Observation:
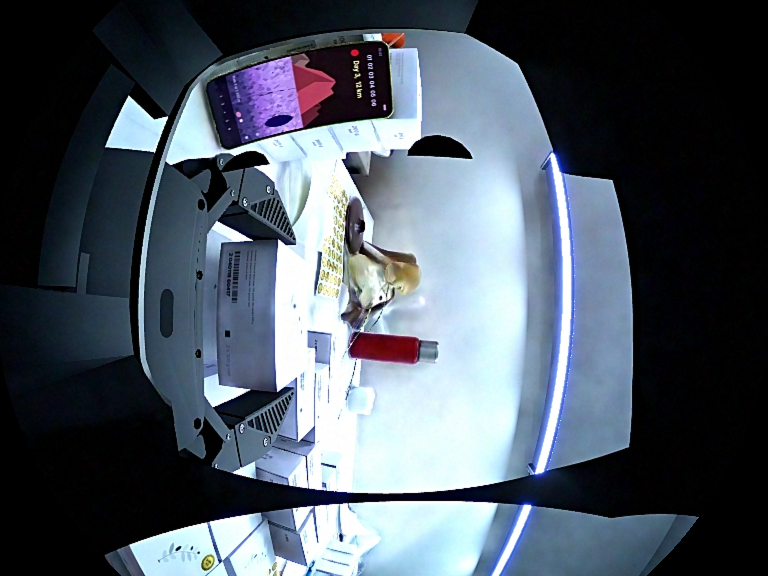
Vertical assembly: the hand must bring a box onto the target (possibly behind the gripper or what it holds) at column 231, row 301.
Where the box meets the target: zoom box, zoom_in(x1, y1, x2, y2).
zoom_in(120, 120, 410, 410)
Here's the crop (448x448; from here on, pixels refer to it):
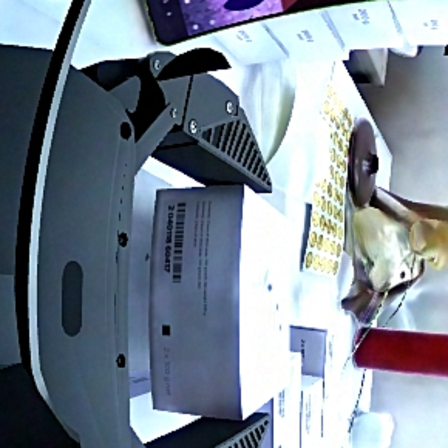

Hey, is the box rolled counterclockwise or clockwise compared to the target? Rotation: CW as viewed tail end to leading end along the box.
Counterclockwise

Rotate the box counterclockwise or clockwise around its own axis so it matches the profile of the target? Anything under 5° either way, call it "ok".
ok

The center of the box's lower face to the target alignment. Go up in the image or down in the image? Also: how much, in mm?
10.0 mm up

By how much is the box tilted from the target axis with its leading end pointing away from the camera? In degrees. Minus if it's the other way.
-10.9

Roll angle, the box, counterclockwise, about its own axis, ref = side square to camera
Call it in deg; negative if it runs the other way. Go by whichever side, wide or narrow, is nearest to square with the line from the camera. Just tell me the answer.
0.3
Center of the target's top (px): [172, 279]
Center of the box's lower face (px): [190, 300]
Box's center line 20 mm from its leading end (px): [223, 301]
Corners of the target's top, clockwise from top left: [138, 165], [227, 212], [207, 366], [106, 373]
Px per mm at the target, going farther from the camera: 1.1
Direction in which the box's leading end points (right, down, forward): [-1.00, 0.00, -0.04]
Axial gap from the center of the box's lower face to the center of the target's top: 14.5 mm
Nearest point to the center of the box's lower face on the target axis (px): [191, 282]
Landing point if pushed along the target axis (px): [172, 297]
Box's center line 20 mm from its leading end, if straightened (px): [219, 304]
